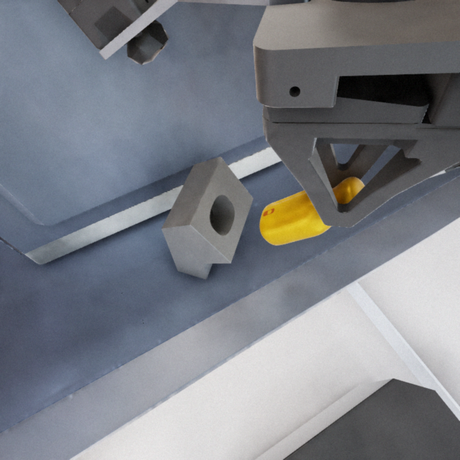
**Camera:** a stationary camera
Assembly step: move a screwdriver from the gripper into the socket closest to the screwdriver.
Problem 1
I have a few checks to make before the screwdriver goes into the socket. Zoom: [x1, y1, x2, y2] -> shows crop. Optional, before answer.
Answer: [90, 80, 340, 330]
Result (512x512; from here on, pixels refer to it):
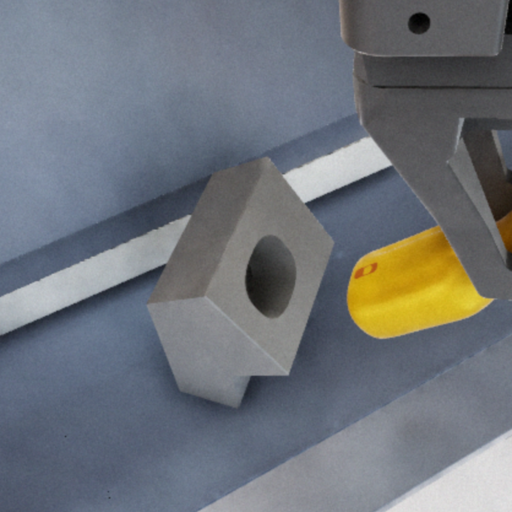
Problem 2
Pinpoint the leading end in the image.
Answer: [367, 299]
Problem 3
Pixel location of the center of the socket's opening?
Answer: [272, 276]
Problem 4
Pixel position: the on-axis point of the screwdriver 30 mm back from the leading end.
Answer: [447, 272]
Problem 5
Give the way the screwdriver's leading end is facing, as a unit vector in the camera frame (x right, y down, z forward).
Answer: [-0.67, 0.24, 0.71]
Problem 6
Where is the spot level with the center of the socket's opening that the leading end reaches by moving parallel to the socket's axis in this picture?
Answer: [290, 306]
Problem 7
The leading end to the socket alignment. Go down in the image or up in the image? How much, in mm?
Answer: Up, 11.2 mm
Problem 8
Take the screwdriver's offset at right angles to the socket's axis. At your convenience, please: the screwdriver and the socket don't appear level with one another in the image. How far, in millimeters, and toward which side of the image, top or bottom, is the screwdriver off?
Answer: Toward the bottom, 11.2 mm
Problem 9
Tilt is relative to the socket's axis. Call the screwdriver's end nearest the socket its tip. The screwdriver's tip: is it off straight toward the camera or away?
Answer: Away, by 7°.
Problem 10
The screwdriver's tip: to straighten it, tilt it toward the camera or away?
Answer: Toward, by 7°.
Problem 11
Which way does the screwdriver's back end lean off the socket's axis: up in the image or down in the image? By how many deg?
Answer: Up, 10 deg
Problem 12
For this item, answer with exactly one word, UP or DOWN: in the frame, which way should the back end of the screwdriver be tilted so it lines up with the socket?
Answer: DOWN
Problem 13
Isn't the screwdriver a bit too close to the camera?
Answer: No
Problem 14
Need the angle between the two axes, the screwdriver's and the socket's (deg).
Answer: 13 deg
